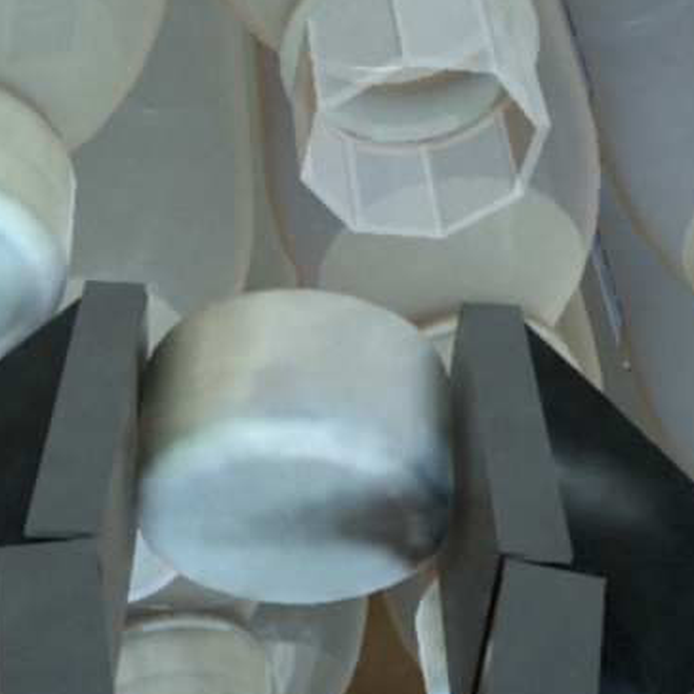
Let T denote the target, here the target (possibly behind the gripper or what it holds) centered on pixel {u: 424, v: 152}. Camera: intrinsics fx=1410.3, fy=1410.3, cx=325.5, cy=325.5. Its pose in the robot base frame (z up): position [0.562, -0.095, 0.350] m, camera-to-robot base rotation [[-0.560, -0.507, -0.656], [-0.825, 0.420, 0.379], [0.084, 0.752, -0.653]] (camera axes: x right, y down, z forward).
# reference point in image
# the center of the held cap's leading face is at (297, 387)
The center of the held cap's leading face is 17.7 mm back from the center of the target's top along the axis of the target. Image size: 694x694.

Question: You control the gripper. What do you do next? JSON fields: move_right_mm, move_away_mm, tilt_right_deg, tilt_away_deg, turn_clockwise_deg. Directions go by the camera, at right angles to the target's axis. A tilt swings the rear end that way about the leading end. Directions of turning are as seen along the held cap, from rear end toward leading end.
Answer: {"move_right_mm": 16.9, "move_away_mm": -14.6, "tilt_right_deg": 6, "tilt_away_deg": 0, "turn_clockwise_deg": 0}

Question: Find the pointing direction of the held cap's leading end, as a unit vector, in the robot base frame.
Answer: [-0.05, -0.08, -1.00]

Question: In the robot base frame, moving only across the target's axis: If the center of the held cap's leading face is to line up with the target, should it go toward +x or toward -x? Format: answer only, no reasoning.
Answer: +x

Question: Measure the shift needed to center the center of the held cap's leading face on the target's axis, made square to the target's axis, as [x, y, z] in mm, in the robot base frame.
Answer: [5.1, -21.7, 0.0]

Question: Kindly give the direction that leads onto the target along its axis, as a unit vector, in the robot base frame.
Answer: [0.00, 0.00, -1.00]
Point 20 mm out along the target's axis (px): (451, 290)
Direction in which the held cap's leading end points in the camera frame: [0.01, -0.76, 0.65]
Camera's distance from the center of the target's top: 15.2 cm
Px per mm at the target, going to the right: 9.4
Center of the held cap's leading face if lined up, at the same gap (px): (448, 273)
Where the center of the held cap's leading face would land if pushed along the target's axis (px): (286, 266)
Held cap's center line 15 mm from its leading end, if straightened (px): (307, 505)
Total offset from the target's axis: 22.3 mm
